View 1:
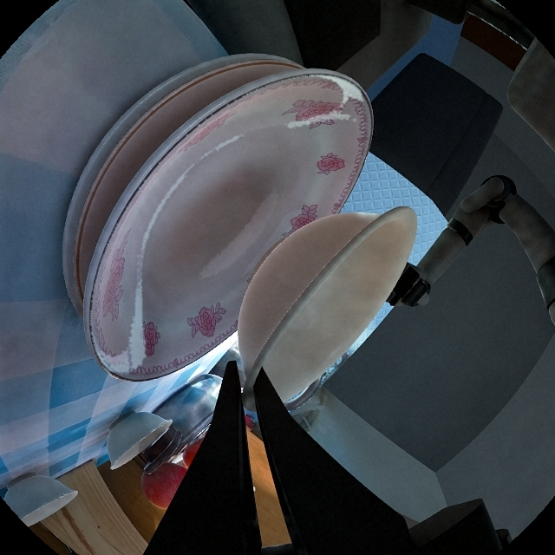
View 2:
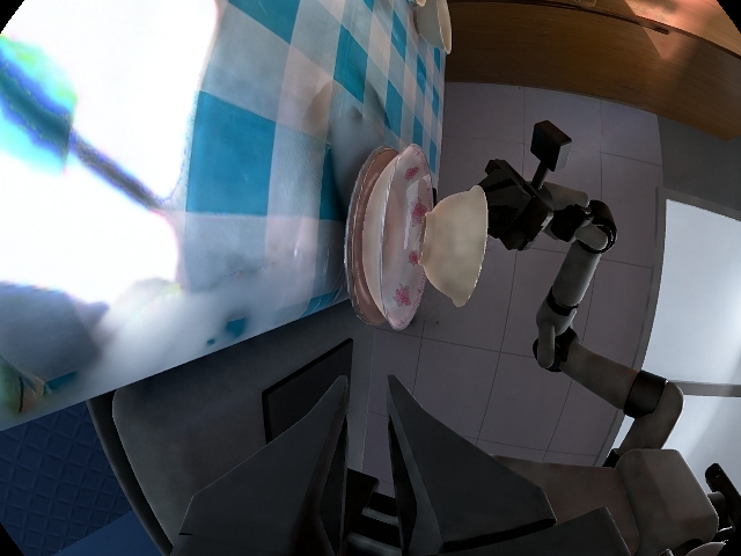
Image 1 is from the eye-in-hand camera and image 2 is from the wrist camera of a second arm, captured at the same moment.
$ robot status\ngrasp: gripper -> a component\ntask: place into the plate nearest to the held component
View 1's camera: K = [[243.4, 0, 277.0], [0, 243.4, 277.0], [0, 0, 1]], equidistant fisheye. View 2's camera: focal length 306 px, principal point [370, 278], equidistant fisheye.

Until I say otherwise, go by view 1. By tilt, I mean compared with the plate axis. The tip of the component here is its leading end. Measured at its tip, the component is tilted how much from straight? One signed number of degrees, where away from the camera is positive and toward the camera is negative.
+19°
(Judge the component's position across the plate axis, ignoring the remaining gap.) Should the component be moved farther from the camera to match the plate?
No
